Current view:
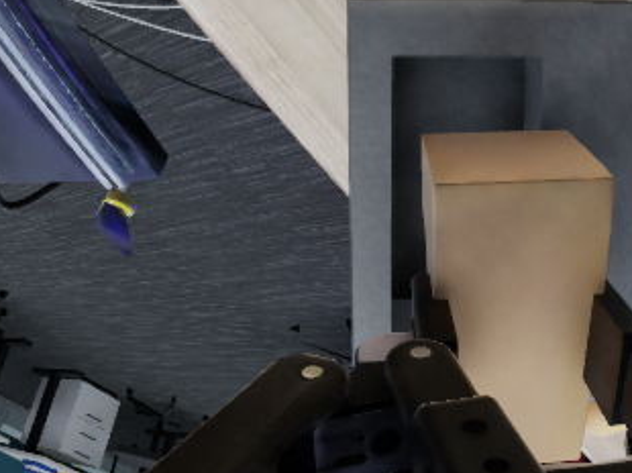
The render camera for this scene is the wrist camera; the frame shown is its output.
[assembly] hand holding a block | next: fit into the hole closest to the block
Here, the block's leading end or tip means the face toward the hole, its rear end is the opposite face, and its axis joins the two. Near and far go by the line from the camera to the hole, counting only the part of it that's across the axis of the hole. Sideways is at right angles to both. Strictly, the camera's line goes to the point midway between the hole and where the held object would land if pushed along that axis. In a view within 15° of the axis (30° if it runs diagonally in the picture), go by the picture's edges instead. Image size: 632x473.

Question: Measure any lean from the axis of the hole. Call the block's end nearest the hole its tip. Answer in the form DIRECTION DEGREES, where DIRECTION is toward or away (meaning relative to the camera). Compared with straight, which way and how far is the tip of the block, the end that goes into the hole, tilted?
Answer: toward 5
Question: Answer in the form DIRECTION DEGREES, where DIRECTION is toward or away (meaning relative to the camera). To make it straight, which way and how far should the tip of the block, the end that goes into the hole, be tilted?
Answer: away 5
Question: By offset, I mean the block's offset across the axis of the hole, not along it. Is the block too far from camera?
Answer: Yes
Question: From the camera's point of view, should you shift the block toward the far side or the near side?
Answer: The near side
